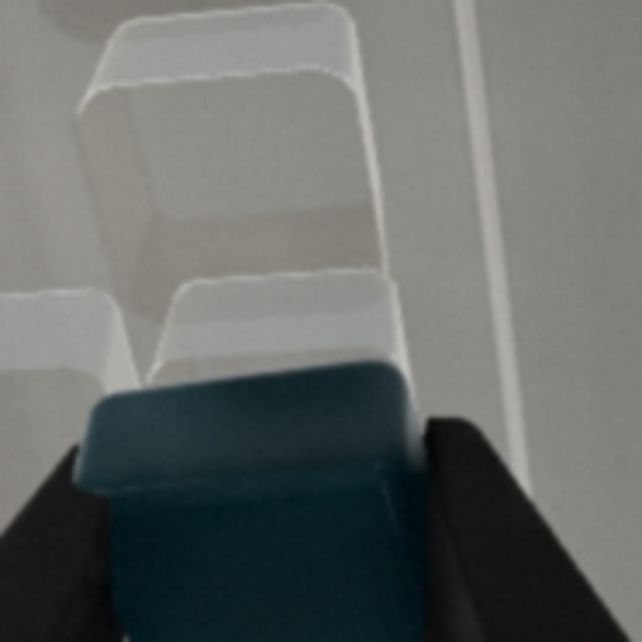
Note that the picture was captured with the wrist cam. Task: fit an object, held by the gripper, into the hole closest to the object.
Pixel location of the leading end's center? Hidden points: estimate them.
[277, 477]

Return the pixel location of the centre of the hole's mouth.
[234, 203]

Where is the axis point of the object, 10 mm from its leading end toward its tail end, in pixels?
[267, 599]

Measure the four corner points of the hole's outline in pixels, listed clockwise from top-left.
[64, 93], [355, 67], [393, 306], [125, 324]

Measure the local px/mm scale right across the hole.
12.7

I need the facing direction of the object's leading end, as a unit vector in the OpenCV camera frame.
[0.06, -0.54, 0.84]

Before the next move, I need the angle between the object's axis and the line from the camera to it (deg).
46

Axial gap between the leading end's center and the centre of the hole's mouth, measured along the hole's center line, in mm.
28.5 mm

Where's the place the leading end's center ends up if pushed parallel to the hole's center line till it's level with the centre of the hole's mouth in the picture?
[306, 209]

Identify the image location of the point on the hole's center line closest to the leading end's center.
[190, 469]

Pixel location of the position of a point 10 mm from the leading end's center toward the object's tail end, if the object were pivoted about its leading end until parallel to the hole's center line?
[264, 600]

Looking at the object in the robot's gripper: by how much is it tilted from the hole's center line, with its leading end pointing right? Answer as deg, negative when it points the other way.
-1

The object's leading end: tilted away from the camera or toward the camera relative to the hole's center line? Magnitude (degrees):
0 degrees

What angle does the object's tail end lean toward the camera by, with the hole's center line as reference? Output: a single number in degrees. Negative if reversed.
0

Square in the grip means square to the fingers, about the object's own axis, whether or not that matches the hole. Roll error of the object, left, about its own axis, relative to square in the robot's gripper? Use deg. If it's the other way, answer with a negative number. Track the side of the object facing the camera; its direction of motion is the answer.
15

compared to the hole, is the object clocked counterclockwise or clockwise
counterclockwise

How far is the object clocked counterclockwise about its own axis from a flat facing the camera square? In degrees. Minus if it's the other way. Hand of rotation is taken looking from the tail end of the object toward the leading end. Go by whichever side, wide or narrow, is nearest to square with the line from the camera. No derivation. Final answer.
17
